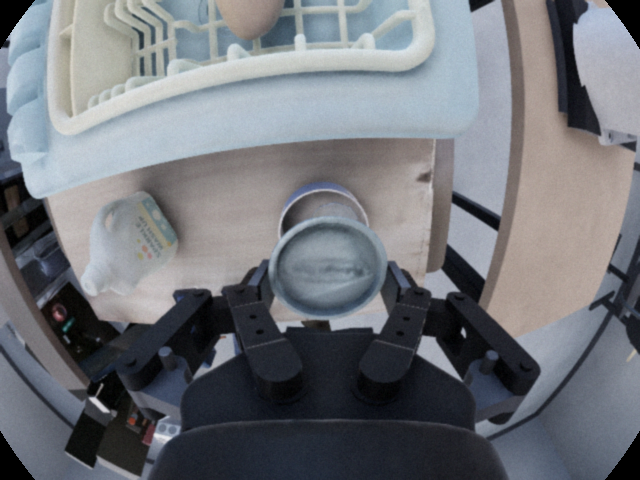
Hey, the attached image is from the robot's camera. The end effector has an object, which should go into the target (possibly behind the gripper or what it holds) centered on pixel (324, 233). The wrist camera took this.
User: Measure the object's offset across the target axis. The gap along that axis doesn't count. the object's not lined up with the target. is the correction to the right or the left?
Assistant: to the right
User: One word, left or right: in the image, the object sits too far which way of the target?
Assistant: left
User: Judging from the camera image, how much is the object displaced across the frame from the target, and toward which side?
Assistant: 2 mm toward the left
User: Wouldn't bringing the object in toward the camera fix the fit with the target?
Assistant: Yes
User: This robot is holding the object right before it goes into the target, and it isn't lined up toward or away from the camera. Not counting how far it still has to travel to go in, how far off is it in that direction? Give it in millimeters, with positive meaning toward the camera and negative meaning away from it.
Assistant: -6 mm
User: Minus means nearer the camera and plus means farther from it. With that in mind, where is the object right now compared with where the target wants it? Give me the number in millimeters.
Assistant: +6 mm
